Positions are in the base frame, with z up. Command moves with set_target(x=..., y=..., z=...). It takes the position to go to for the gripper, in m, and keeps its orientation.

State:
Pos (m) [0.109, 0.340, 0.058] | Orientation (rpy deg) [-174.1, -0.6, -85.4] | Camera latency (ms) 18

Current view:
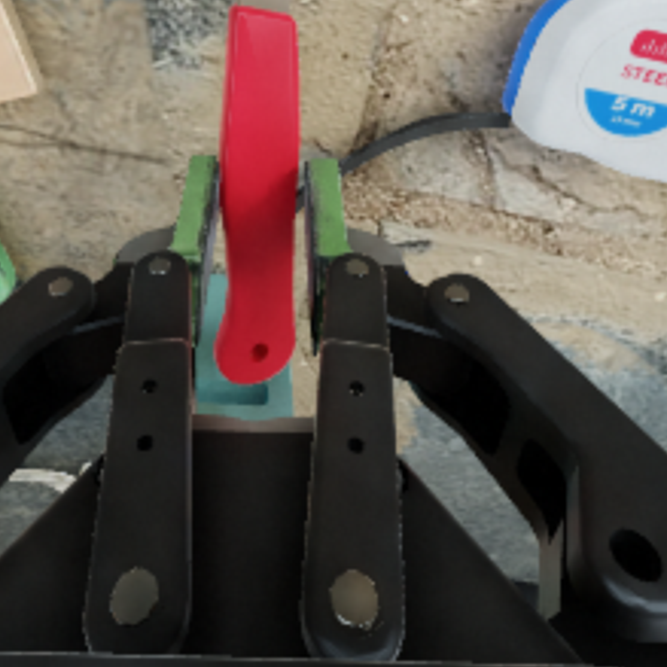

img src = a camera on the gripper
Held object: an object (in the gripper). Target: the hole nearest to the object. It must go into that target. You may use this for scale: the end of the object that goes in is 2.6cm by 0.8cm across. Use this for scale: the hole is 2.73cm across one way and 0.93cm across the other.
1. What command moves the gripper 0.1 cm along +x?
set_target(x=0.110, y=0.340, z=0.058)
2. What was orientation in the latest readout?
[-174.1, -0.6, -85.4]
